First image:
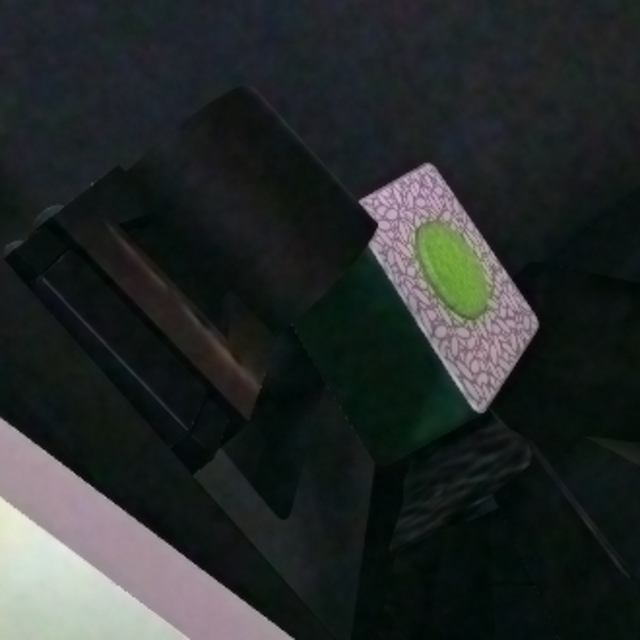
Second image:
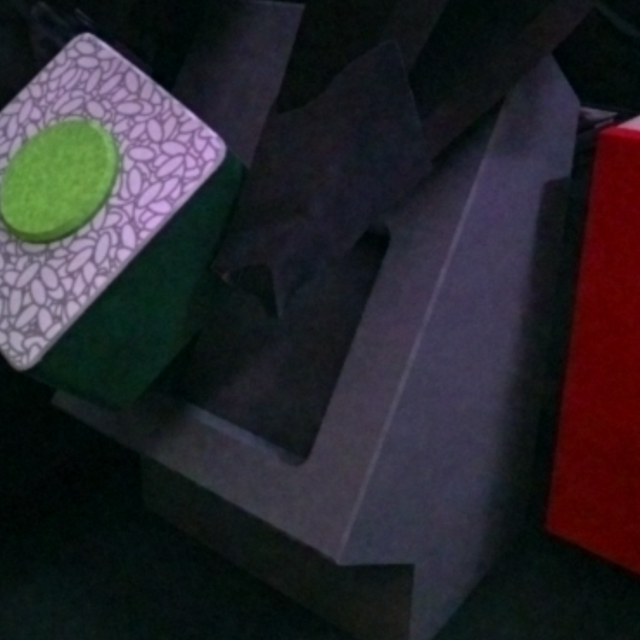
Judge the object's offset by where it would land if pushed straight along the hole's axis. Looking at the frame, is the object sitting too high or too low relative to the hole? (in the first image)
Too low

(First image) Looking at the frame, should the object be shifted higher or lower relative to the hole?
Higher

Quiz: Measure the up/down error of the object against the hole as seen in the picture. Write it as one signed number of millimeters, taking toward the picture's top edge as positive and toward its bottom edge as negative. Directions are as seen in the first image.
-6 mm

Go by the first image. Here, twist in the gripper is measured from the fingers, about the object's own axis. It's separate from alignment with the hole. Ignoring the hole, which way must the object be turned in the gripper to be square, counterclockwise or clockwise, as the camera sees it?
It must be turned counterclockwise in the gripper.

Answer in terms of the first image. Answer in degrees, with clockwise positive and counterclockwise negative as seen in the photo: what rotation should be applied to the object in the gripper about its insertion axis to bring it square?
-16°

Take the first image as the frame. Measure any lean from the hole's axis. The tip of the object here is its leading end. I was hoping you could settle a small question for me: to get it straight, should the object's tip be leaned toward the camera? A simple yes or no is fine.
Yes

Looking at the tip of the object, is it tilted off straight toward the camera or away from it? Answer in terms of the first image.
Away

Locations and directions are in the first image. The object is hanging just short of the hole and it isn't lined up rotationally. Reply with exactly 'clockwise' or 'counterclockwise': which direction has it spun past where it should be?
clockwise

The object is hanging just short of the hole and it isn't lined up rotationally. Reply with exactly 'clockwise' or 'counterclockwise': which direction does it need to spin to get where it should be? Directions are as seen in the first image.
counterclockwise
